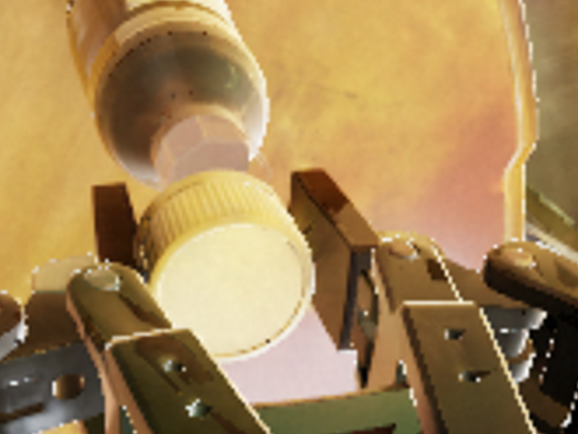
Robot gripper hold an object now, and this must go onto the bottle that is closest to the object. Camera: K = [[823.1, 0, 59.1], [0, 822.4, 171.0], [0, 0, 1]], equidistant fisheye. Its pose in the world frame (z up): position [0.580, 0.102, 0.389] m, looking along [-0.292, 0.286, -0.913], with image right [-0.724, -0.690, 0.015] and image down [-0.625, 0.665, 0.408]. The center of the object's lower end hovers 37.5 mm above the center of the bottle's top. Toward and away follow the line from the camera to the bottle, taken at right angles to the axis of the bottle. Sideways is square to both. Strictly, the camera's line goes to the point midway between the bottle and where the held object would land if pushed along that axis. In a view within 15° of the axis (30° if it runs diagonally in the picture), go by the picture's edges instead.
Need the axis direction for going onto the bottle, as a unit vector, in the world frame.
[0.00, 0.00, -1.00]
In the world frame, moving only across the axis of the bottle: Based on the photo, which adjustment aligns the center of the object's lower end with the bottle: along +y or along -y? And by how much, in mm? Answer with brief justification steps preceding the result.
Move right ≈ 6.2 mm, along [-0.37, -0.93, 0.00]
Move to the far side ≈ 7.8 mm, along [-0.93, 0.37, 0.00]
y: 6.2 × -0.93 + 7.8 × 0.37 = -2.9 mm
Answer: 2.9 mm -y
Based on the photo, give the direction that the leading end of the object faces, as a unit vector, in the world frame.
[0.00, 0.02, -1.00]
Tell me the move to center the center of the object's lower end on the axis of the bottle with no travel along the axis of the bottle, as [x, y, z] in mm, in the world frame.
[-9.6, -2.8, 0.0]
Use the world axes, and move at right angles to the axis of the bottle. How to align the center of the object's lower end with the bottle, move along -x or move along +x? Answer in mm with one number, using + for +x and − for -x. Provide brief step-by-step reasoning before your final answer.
Move right ≈ 6.2 mm, along [-0.37, -0.93, 0.00]
Move to the far side ≈ 7.8 mm, along [-0.93, 0.37, 0.00]
x: 6.2 × -0.37 + 7.8 × -0.93 = -9.5 mm
Answer: -9.5
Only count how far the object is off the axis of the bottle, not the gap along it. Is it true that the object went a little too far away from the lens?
No
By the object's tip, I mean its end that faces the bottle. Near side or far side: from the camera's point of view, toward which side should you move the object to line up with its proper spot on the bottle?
Far side
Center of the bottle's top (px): [218, 186]
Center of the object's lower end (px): [212, 245]
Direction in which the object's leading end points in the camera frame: [-0.03, -0.39, 0.92]
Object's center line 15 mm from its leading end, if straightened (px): [226, 284]
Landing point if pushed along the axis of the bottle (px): [184, 170]
